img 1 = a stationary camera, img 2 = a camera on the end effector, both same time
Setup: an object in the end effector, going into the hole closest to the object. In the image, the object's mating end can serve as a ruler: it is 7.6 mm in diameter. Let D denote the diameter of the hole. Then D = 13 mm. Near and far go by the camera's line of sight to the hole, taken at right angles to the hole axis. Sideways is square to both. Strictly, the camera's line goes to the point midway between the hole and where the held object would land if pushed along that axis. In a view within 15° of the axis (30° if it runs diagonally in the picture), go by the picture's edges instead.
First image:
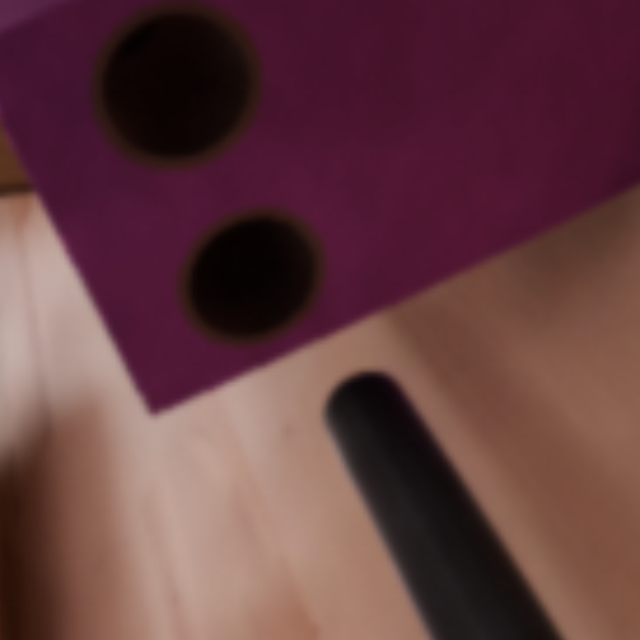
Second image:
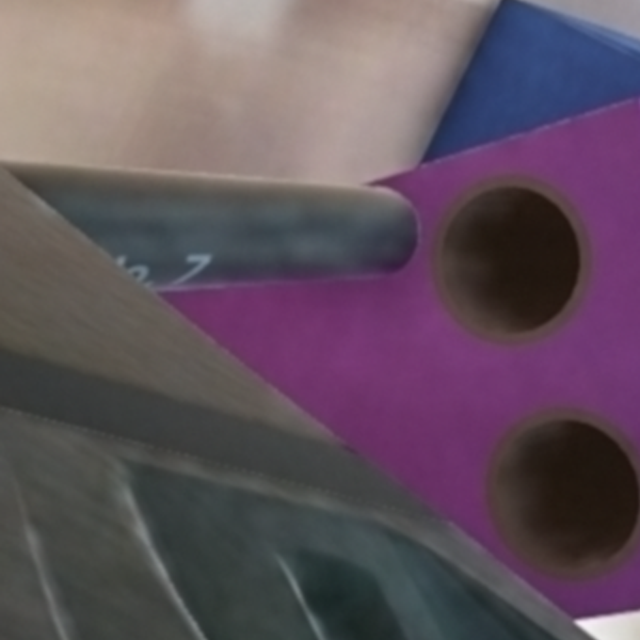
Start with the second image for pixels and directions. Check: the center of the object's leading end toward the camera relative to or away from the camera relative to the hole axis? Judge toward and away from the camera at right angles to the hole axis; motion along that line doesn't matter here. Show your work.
The second image: leading end at (388, 232), hole at (509, 260)
The first image: leading end at (354, 395), hole at (253, 279)
Let g be the gap along the axis, d the offset away from the second image's camera, and s the offset downward in the second image
s ≈ -2.4 mm
In the second image it looks 9.5 mm out along the axis: 0.37 g + 0.93 d + 0.02 s = 9.5
In the first image it looks 12.6 mm out along the axis: 0.56 g + 0.34 d - 0.76 s = 12.6
Solving: g = 17.2 mm, d = 3.4 mm
Final answer: away

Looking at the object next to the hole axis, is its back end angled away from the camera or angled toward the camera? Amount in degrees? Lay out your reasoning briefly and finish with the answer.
Leading end at (388, 232)
30 mm back along its center line: (200, 231)
If it were straight, that would be at (189, 231)
The difference has a component of 11.2 px toward the camera
At about 12.8 px/mm, that's 11.2 / 12.8 = 0.9 mm
Its back end leans asin(0.9 / 30) = 2° that way, so its leading end points away from the camera
Final answer: toward, 2 degrees
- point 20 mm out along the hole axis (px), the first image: (329, 400)
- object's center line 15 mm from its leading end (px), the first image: (427, 519)
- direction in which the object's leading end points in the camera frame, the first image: [-0.13, -0.53, 0.84]
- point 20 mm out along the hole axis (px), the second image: (412, 262)
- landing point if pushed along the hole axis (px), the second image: (473, 233)
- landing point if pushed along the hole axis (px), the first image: (286, 293)

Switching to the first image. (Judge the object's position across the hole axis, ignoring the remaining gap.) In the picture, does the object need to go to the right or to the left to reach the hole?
It needs to go to the left.

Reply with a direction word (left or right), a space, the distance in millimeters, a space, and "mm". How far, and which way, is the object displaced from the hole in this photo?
right 2.0 mm
